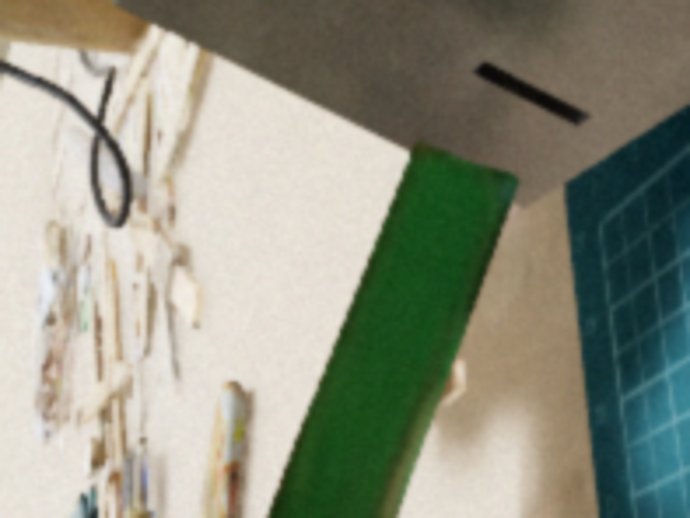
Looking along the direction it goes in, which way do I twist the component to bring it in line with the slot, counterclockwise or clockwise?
Twist it 11.3° clockwise.
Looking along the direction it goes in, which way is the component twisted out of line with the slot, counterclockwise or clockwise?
It's twisted 11.3° counterclockwise out of line.
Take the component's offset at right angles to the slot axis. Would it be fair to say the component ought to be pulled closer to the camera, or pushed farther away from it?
pulled
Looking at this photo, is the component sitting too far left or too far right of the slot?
It's sitting too far left.
